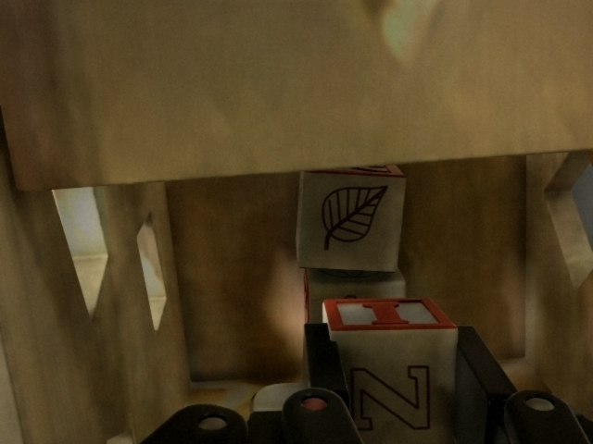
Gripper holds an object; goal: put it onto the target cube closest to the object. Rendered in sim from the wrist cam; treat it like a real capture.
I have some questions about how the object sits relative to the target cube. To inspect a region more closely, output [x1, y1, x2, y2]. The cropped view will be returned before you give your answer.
[220, 194, 470, 444]
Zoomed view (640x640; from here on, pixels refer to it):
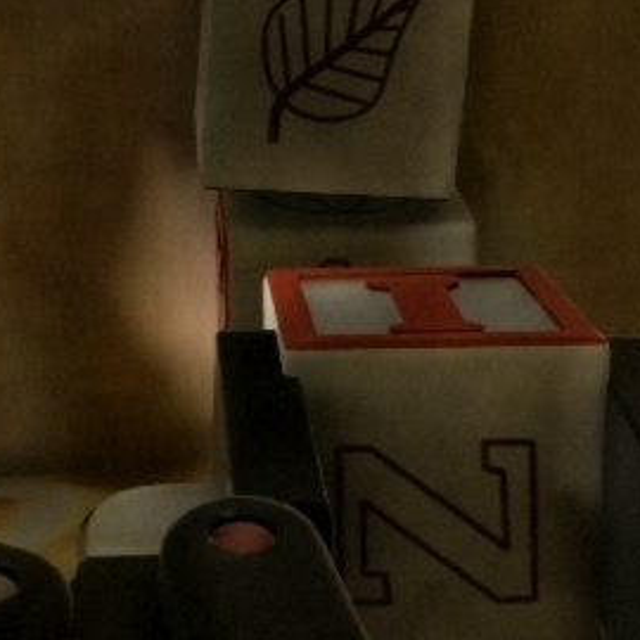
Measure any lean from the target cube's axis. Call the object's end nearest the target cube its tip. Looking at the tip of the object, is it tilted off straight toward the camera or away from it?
Away
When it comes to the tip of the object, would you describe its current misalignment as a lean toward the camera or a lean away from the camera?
Away
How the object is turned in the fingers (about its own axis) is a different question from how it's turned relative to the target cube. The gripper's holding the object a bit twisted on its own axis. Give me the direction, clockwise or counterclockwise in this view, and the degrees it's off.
Counterclockwise, 1.5°
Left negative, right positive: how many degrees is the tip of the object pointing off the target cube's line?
-2.5°
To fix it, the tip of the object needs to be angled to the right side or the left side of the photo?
It needs to be angled to the right side.
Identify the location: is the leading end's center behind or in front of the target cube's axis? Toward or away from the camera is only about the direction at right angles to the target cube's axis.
In front
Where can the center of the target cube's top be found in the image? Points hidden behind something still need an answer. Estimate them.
(351, 344)
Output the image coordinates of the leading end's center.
(401, 405)
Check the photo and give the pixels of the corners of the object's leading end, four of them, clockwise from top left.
(263, 266), (540, 262), (536, 541), (264, 546)
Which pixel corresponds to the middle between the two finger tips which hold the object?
(423, 431)
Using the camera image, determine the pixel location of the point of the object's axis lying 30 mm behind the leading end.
(448, 510)
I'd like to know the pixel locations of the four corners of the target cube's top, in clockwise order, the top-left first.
(221, 229), (481, 222), (477, 454), (227, 462)
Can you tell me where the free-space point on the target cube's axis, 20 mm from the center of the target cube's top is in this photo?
(370, 417)
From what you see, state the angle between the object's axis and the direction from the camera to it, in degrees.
19.6°
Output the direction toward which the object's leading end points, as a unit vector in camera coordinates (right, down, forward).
[-0.03, -0.13, 0.99]
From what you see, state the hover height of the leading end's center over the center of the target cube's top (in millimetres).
23 mm
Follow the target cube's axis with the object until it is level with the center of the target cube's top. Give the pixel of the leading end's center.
(376, 321)
